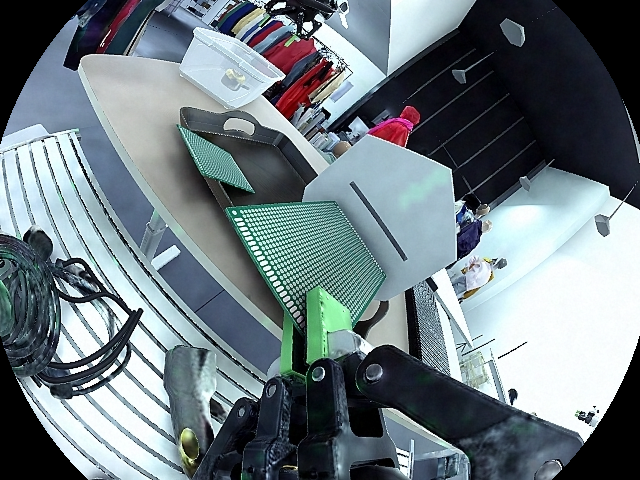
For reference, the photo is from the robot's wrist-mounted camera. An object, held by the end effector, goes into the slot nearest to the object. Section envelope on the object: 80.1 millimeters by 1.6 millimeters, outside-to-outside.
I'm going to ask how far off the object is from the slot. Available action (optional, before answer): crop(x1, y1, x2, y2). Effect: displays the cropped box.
crop(230, 130, 450, 350)
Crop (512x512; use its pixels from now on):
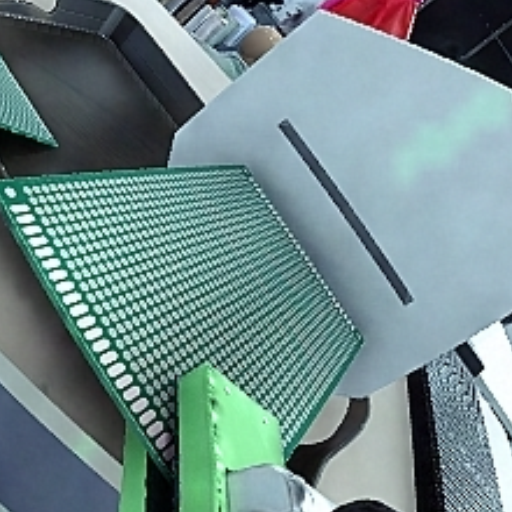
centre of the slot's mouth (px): x=347, y=211
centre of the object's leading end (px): x=303, y=252
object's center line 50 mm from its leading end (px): x=251, y=281
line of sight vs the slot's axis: 12 degrees
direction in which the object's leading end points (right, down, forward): [0.46, -0.17, 0.87]
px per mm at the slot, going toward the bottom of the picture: 2.7
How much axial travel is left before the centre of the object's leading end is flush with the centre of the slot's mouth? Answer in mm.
Hard to tell when looking along the axis: roughly 0 to 16 mm. A side view would settle it.
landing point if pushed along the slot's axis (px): x=307, y=248
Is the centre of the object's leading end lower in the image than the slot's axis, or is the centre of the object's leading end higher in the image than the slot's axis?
lower
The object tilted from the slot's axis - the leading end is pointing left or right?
right
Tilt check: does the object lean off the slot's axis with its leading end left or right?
right
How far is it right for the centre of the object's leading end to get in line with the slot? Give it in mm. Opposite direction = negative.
15
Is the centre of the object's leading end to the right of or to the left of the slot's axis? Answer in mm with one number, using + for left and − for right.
15
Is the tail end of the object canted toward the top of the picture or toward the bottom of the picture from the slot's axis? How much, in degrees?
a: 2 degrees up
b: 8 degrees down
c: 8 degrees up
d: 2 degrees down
a
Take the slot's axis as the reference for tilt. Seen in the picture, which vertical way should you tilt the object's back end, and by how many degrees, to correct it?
Down, 2°
